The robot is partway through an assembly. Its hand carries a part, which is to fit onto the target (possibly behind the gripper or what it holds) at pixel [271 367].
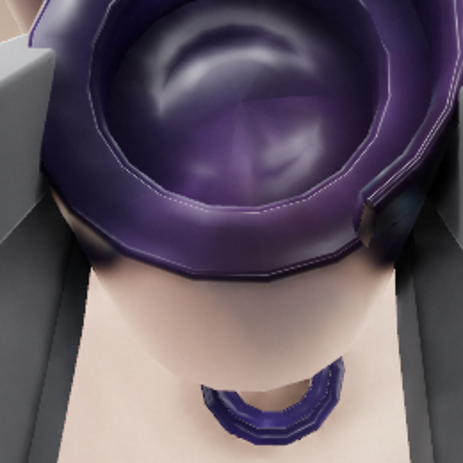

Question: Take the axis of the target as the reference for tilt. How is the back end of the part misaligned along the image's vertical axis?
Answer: Tilted up
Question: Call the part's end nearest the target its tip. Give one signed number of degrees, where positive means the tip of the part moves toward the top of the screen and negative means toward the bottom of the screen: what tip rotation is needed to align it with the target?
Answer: 5
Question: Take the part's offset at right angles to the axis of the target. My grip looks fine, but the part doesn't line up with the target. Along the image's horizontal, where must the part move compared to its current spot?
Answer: To the right of it.
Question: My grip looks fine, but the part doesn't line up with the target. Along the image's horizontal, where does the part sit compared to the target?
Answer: To the left of it.
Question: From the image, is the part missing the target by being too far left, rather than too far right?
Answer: Yes
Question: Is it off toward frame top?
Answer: Yes
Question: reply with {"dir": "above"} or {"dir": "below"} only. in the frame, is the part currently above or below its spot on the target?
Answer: {"dir": "above"}
